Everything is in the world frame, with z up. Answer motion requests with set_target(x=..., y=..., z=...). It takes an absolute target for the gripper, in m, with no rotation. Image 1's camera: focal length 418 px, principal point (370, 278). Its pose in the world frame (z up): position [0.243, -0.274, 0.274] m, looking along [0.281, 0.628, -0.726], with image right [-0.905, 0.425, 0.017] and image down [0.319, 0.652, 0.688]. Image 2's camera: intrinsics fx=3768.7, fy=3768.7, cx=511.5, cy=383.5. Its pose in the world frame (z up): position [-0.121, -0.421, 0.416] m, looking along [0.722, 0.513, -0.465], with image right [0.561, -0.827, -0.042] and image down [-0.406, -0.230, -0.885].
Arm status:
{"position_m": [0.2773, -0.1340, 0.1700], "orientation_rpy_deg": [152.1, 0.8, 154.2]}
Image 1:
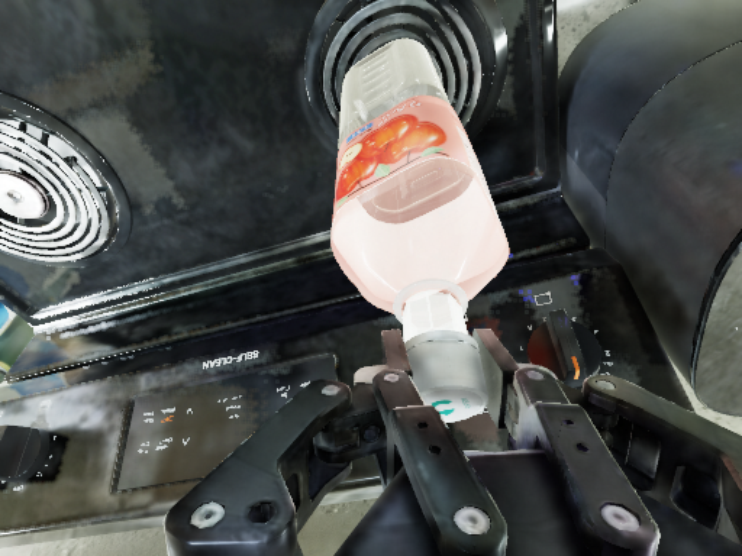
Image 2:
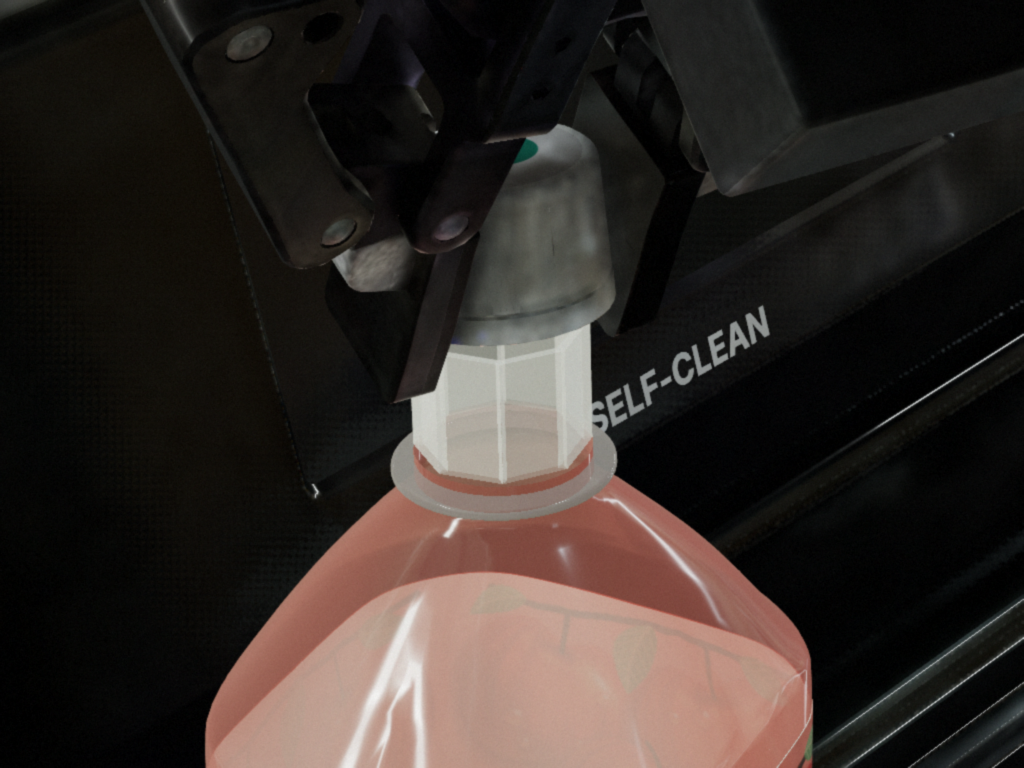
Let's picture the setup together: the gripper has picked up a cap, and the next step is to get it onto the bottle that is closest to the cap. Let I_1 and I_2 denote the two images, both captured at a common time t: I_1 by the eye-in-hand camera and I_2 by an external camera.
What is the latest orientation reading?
[152.1, 0.8, 154.2]

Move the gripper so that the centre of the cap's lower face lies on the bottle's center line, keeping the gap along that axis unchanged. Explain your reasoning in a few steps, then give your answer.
Now at [0.2773, -0.1340, 0.1700]
Move by [0.0009, 0.0019, 0.0000]
x: 0.2773 + 0.0009 = 0.2782
y: -0.1340 + 0.0019 = -0.1321
z: 0.1700 + 0.0000 = 0.1700
Answer: set_target(x=0.2782, y=-0.1321, z=0.1700)
